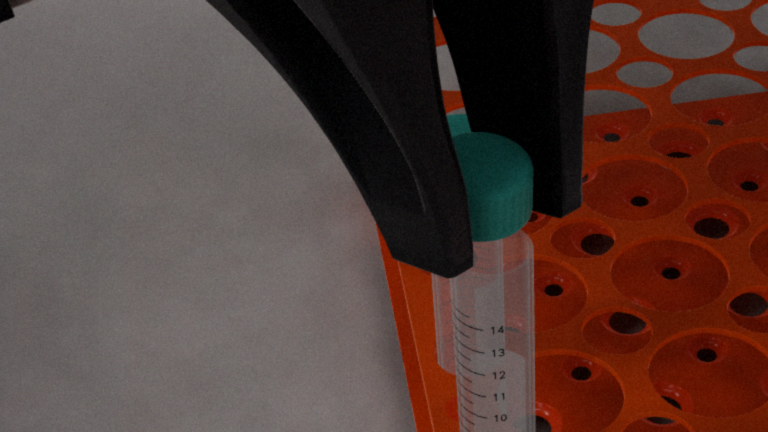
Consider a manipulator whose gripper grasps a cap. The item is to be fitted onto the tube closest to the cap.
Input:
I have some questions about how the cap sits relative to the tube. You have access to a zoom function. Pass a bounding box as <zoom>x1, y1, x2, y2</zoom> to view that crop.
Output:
<zoom>380, 100, 590, 310</zoom>
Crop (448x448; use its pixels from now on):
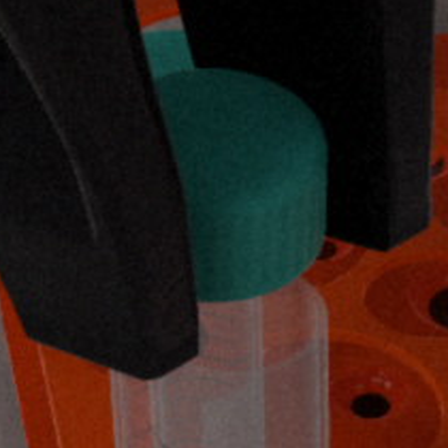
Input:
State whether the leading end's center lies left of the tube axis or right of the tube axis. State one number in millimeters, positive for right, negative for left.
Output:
-2.2
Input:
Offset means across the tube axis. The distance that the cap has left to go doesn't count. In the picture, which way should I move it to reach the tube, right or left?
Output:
right
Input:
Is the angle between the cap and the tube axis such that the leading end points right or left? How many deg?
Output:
left, 5°
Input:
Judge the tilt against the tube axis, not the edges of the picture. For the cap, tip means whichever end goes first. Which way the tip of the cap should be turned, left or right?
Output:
It should be turned to the right.
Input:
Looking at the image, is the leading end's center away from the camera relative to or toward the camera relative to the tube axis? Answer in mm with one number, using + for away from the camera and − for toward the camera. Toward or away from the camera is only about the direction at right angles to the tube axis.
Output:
+1.4
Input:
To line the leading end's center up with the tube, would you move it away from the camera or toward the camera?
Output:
toward
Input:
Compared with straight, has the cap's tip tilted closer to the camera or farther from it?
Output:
Farther from the camera.
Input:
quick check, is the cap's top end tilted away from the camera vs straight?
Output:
no
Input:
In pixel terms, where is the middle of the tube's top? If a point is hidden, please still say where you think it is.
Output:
(235, 317)
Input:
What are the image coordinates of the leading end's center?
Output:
(207, 224)
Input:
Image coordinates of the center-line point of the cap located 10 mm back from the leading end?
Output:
(213, 140)
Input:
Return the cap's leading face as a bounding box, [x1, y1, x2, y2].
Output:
[91, 148, 324, 304]
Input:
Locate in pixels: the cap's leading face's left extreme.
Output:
(90, 221)
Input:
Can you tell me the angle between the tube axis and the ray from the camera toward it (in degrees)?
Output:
50°
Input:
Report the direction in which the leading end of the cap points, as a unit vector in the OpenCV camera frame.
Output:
[-0.01, 0.74, 0.68]
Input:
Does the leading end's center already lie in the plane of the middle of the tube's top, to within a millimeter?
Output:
no
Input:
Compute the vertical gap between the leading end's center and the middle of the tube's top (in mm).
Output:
10.0 mm
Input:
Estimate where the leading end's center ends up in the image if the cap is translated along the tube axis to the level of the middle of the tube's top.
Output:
(211, 309)
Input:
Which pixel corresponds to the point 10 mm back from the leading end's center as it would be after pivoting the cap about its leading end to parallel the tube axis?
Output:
(203, 135)
